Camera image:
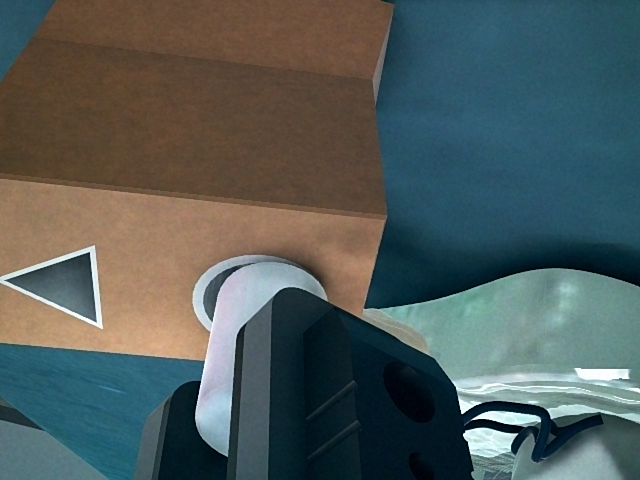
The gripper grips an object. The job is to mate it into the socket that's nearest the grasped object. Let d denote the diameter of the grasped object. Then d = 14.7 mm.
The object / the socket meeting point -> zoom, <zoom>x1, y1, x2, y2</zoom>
<zoom>150, 190, 390, 430</zoom>
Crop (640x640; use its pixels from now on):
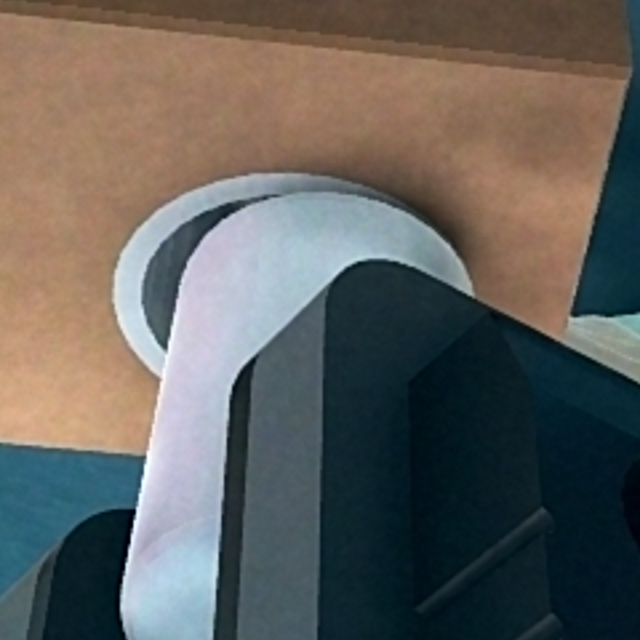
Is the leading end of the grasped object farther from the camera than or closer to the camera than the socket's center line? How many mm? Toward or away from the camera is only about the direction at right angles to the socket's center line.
closer, 2.2 mm
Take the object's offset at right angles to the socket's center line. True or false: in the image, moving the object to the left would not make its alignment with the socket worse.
True
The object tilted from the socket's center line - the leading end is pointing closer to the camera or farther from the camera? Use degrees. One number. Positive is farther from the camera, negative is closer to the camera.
0.5
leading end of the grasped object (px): (329, 288)
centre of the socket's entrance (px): (294, 306)
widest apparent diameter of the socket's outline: 304 px
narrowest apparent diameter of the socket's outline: 210 px
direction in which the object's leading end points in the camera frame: [0.03, -0.65, 0.76]
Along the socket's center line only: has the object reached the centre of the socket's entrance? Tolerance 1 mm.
yes
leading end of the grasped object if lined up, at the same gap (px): (293, 315)
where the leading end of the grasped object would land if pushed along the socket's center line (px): (330, 279)
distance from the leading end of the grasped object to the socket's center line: 2.8 mm
